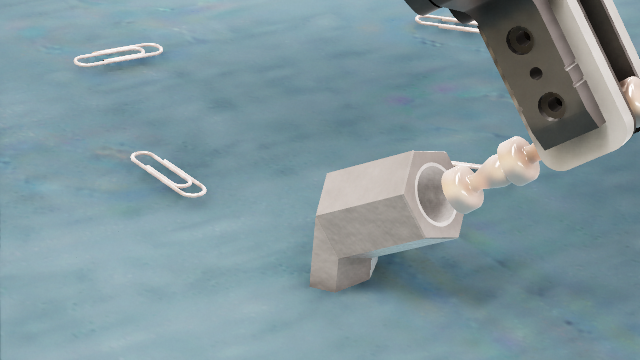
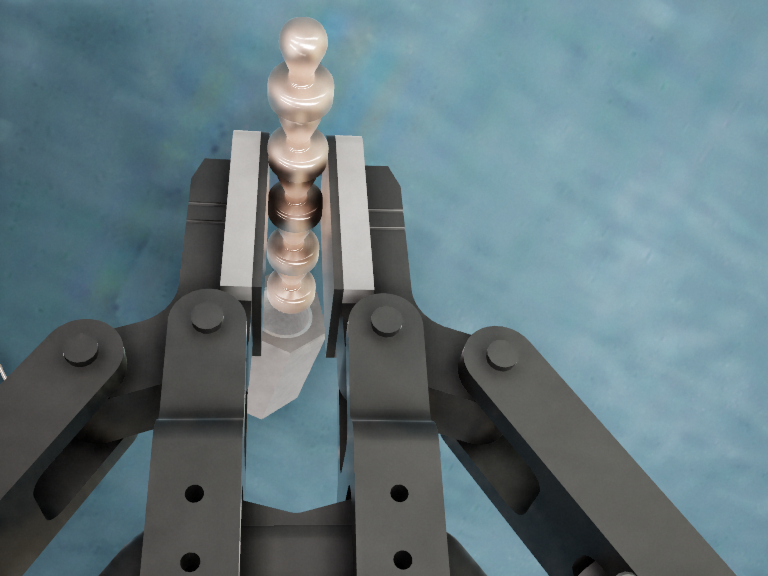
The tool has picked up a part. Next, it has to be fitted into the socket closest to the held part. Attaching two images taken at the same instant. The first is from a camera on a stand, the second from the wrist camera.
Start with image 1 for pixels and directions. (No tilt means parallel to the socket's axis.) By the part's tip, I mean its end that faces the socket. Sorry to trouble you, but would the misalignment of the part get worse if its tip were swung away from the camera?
No

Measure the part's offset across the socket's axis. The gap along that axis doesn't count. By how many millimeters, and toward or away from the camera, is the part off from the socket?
1 mm toward the camera.

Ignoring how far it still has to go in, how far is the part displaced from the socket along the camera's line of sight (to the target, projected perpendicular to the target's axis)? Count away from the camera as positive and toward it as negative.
-1 mm

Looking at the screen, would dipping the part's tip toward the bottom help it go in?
No

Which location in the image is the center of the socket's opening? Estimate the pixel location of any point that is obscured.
[436, 194]

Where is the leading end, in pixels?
[454, 193]

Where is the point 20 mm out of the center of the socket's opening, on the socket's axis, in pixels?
[502, 178]

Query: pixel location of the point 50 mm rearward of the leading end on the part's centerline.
[633, 102]

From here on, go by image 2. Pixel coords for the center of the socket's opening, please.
[280, 311]

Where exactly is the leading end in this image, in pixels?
[290, 294]

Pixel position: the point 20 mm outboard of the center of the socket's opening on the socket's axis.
[303, 255]

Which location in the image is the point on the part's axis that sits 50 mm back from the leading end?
[297, 153]

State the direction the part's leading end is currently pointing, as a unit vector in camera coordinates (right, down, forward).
[-0.11, 0.52, 0.85]

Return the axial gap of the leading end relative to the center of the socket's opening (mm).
6 mm

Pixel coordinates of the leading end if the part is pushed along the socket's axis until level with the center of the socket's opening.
[284, 309]

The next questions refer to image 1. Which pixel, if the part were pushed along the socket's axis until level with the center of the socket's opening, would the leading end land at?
[435, 198]

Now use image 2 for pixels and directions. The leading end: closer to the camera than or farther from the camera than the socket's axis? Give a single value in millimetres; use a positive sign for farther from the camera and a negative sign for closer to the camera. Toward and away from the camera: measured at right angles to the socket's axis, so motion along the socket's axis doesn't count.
1

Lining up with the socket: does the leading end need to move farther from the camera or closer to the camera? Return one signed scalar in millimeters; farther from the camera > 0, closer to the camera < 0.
-1
